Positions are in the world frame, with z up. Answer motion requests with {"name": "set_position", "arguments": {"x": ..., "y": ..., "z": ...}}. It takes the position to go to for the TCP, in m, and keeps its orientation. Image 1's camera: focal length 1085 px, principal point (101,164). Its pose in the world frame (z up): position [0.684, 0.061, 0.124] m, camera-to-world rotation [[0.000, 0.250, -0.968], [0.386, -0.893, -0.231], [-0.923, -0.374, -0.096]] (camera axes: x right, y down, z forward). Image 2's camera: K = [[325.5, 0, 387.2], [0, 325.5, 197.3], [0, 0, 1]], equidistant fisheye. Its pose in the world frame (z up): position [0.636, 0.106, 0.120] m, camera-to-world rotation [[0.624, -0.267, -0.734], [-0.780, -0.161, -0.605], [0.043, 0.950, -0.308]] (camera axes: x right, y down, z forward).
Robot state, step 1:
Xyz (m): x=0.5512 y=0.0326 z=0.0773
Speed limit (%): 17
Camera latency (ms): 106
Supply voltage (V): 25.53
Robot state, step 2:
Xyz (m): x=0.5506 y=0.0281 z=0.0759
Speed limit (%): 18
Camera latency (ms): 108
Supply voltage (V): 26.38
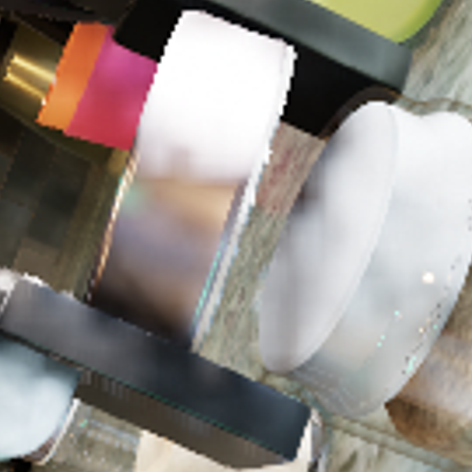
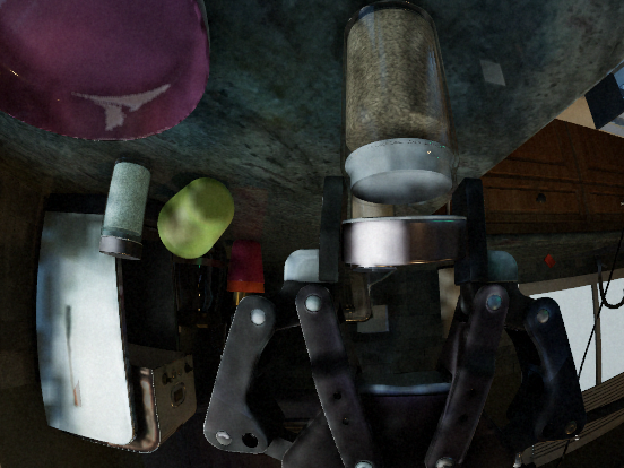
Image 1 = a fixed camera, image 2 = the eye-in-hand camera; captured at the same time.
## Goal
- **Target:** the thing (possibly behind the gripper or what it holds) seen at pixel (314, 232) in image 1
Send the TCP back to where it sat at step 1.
{"name": "set_position", "arguments": {"x": 0.5512, "y": 0.0326, "z": 0.0773}}
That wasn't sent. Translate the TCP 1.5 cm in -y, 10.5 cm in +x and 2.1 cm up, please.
{"name": "set_position", "arguments": {"x": 0.6556, "y": 0.0131, "z": 0.0969}}
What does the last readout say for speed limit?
18%
